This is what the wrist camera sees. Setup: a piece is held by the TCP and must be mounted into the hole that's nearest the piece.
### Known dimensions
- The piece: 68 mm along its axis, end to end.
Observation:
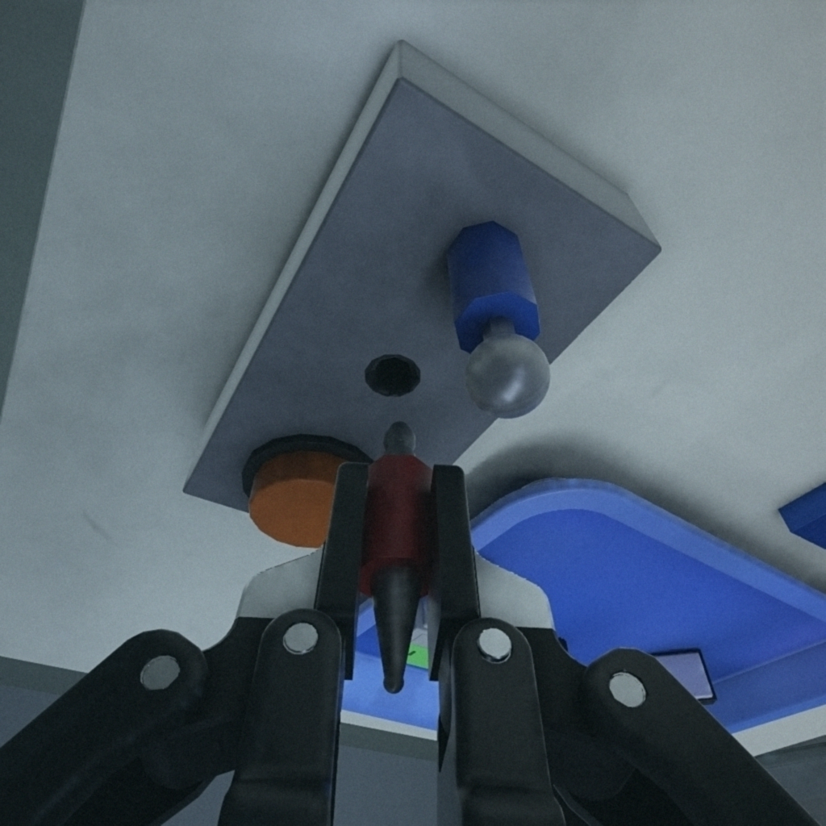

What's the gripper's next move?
Tilt the piece's tail end 5° to the far side, pivoting on its leading end. Shift the piece 2.0 mm left and 4.7 mm to the near side. Then push it straight in.
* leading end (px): (399, 428)
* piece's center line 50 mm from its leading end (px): (395, 599)
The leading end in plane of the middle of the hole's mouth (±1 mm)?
no
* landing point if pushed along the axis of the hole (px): (400, 389)
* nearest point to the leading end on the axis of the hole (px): (391, 414)
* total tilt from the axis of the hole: 5°
